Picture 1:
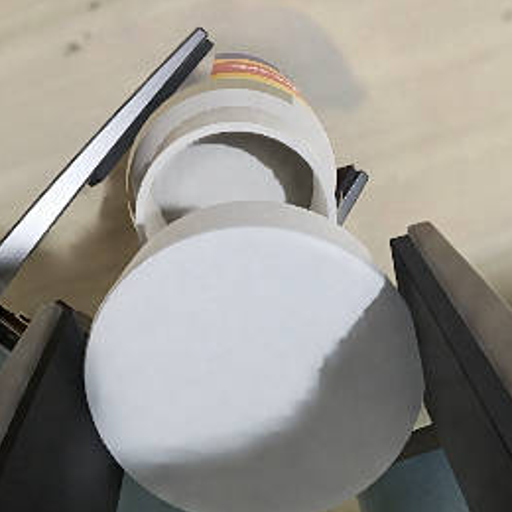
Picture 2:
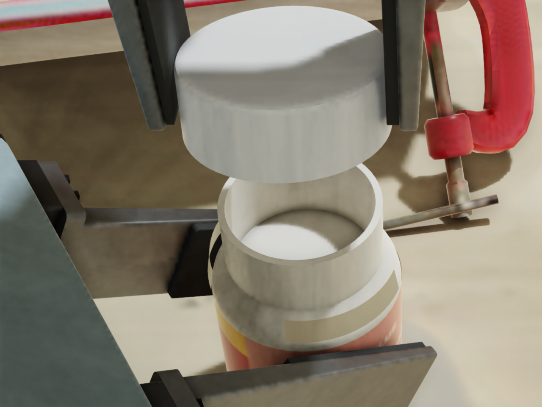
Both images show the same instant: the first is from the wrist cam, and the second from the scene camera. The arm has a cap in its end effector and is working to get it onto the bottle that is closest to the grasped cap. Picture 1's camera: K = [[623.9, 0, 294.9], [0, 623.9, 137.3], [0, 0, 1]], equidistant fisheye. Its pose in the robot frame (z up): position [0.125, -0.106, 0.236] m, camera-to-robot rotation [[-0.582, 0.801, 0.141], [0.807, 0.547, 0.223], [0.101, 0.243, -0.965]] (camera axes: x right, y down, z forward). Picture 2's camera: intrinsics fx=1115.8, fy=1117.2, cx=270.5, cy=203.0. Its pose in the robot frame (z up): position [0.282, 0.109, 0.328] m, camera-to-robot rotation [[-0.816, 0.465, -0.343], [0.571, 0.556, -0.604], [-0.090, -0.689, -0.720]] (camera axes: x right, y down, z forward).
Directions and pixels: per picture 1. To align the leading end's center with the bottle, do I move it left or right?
left
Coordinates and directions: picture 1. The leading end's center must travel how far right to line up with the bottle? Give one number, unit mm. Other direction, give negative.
-2
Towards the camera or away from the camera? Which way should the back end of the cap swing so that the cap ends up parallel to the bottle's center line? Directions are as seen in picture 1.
away
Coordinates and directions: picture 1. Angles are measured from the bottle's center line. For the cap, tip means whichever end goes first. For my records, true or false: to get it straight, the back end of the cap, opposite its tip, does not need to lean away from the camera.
False
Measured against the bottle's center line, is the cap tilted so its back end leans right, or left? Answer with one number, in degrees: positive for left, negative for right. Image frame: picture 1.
2
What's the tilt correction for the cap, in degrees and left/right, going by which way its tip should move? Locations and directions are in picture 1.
2° left
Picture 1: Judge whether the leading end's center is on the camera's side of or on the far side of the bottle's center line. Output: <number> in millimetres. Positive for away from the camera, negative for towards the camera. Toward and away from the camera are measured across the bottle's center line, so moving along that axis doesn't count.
9
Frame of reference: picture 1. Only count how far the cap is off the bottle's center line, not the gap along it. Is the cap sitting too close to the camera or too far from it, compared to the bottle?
Too far
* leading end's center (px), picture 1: x=254, y=344
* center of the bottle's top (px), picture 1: x=236, y=221
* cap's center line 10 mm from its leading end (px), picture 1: x=254, y=367
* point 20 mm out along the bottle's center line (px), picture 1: x=237, y=259
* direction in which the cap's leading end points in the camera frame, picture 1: [-0.06, -0.07, 1.00]
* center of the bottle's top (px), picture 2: x=299, y=202
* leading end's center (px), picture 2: x=286, y=122
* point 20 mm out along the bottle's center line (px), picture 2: x=294, y=150
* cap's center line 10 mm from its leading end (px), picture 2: x=284, y=88
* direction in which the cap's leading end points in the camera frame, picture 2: [0.07, 0.81, 0.59]
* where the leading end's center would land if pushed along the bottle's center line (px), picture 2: x=297, y=225
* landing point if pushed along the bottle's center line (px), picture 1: x=247, y=255
